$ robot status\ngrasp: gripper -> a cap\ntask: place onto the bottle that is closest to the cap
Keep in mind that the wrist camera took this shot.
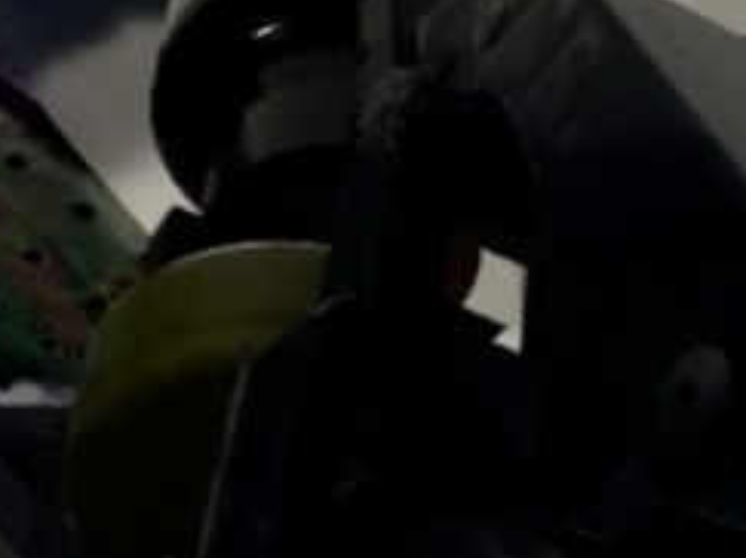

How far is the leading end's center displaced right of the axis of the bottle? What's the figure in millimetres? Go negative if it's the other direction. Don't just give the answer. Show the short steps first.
Leading end at (285, 389), bottle at (338, 254)
Gap along the axis ≈ 24.8 mm
Pushed straight on, it lands at (297, 219)
Its miss has a component of 42.6 px left
Scale that way ≈ 8.85 px/mm
Offset = 42.6 / 8.85 = 4.8 mm
So: -4.8
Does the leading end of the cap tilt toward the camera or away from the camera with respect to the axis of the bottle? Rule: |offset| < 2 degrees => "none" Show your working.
If it were straight, the cap would be seen about 48° from end-on
It's seen about 49° from end-on
Its rear end leans 49 - 48 = 1° away from the camera, so its leading end points toward the camera
So: none
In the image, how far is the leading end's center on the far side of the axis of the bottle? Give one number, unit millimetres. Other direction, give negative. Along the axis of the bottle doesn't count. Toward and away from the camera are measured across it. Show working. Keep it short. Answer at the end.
Leading end at (285, 389), bottle at (338, 254)
Gap along the axis ≈ 24.8 mm
Pushed straight on, it lands at (297, 219)
Its miss has a component of 32.2 px toward the camera
Scale that way ≈ 6.6 px/mm
Offset = 32.2 / 6.6 = 4.9 mm
So: -4.9
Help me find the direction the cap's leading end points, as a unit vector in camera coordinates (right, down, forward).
[0.04, -0.54, 0.84]
